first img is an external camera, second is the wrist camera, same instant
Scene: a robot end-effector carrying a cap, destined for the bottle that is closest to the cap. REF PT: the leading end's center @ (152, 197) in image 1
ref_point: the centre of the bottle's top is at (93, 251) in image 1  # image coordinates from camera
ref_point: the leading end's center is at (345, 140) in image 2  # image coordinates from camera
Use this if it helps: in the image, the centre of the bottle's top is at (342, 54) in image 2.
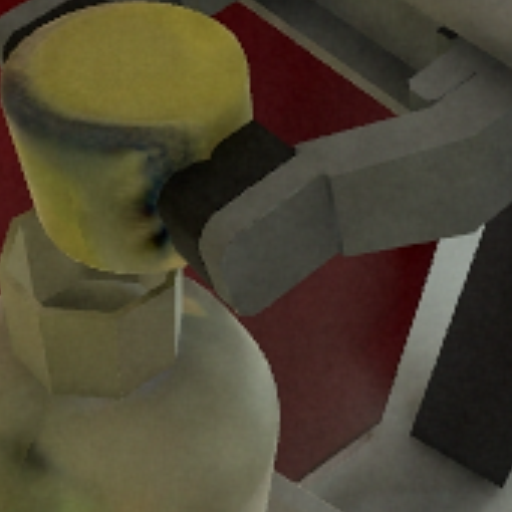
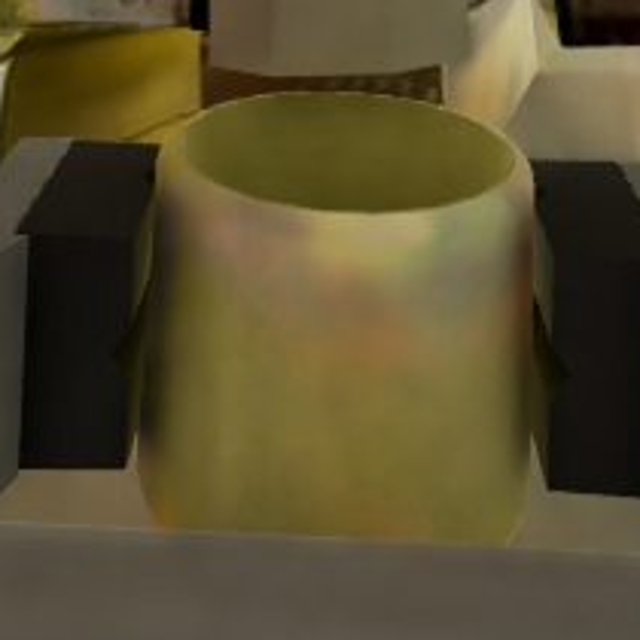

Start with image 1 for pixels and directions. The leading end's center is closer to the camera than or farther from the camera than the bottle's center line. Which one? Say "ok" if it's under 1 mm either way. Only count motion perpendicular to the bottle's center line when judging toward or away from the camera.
farther
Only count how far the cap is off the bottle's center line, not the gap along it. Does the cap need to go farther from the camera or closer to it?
Closer to the camera, by 5.5 mm.
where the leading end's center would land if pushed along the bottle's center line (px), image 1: (152, 223)
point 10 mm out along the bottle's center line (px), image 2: (346, 159)
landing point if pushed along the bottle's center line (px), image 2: (342, 71)
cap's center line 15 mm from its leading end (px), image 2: (338, 323)
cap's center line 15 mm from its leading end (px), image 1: (136, 122)
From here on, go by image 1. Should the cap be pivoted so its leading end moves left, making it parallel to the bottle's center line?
yes
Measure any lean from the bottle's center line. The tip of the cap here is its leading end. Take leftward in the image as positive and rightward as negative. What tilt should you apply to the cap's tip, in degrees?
7°
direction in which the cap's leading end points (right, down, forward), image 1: [-0.04, 0.65, 0.76]
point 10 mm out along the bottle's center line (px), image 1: (88, 205)
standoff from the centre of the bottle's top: 5.9 mm
